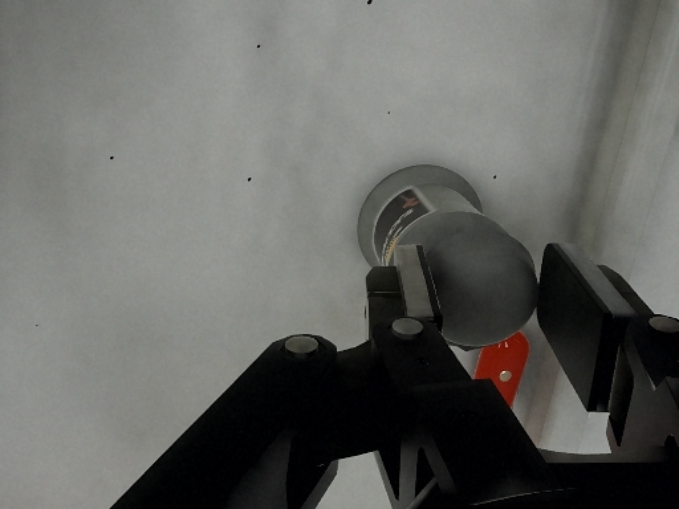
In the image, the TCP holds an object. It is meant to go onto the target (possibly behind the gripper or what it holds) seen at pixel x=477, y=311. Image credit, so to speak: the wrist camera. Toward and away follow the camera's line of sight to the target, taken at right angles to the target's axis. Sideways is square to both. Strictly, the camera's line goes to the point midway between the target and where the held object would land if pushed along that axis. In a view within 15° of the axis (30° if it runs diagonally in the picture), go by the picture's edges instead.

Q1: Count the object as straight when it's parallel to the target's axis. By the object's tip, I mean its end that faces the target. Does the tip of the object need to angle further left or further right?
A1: Further left
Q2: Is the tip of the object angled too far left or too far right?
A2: Too far right
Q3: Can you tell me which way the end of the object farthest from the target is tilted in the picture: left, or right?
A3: Left
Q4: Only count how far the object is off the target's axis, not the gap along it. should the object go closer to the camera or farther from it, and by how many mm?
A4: farther from the camera, 12.1 mm
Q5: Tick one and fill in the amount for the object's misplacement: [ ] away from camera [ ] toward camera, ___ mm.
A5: Toward camera, 12.1 mm
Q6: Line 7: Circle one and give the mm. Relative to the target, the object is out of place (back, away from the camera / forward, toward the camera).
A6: Forward, toward the camera, 12.1 mm
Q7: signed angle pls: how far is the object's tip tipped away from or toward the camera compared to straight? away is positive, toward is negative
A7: -5°
